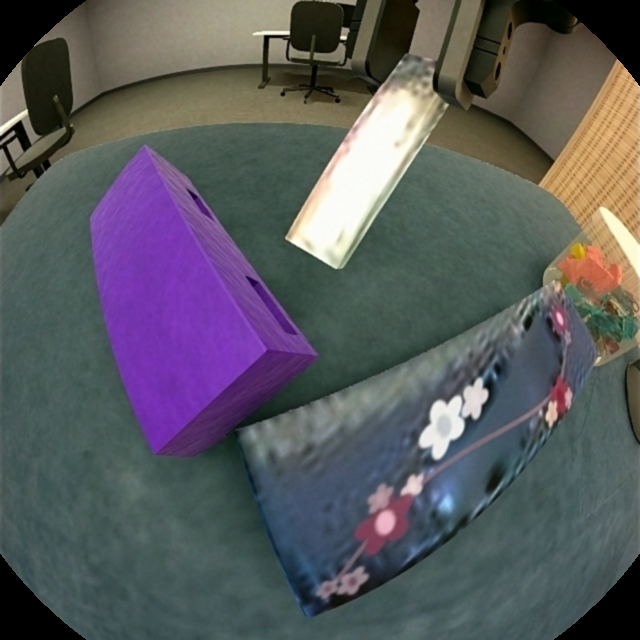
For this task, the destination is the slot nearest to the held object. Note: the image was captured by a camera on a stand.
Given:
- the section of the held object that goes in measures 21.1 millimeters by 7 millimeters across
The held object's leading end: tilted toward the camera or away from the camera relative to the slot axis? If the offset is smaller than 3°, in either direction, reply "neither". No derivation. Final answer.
away
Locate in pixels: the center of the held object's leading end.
(313, 255)
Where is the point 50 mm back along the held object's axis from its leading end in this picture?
(397, 121)
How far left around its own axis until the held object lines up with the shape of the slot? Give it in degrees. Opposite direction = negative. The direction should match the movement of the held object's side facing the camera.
+1
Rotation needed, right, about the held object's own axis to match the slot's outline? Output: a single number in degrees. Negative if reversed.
-1
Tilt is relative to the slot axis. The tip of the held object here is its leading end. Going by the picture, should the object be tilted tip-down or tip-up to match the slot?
tip-up
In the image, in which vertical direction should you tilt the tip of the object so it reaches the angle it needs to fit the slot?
Up
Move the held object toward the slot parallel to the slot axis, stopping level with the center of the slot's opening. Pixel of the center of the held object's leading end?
(266, 298)
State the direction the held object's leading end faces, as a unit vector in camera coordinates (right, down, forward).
[-0.50, 0.83, 0.25]
